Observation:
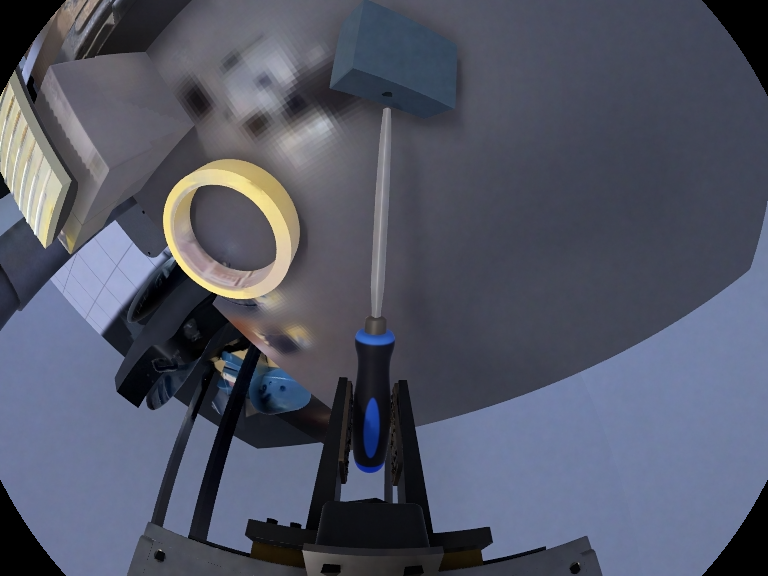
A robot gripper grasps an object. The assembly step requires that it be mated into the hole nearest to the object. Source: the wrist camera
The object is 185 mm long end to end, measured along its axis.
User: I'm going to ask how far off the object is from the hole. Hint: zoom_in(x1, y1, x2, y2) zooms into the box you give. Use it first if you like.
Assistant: zoom_in(320, 70, 430, 180)
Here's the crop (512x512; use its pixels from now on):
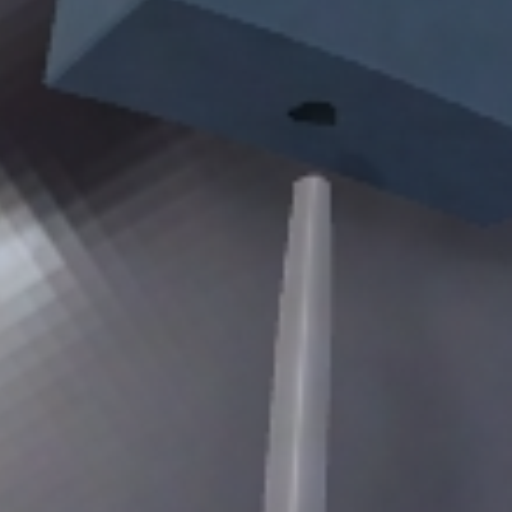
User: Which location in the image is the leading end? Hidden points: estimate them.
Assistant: (311, 182)
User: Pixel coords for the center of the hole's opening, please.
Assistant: (319, 114)
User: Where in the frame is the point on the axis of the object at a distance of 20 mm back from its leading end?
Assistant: (300, 374)
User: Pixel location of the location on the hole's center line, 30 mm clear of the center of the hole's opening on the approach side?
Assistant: (289, 402)
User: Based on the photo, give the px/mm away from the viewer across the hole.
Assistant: 4.5
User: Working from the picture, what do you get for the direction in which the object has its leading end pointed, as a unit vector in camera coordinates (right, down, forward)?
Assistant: [0.05, -0.98, -0.19]
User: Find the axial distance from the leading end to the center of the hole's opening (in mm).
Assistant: 7 mm
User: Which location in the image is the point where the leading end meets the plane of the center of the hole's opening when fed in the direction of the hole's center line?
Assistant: (317, 123)
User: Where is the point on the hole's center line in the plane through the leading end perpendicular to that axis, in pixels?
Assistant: (313, 173)
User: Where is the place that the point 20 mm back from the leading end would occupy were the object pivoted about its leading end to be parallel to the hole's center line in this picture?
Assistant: (291, 373)
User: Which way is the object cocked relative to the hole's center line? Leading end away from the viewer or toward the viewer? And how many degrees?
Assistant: 0°
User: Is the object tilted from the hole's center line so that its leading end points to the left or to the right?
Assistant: Left
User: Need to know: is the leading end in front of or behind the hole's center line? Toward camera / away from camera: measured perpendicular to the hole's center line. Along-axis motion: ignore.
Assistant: Behind
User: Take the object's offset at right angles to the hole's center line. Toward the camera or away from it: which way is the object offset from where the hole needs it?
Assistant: Away
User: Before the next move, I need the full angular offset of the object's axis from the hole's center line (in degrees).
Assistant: 2°
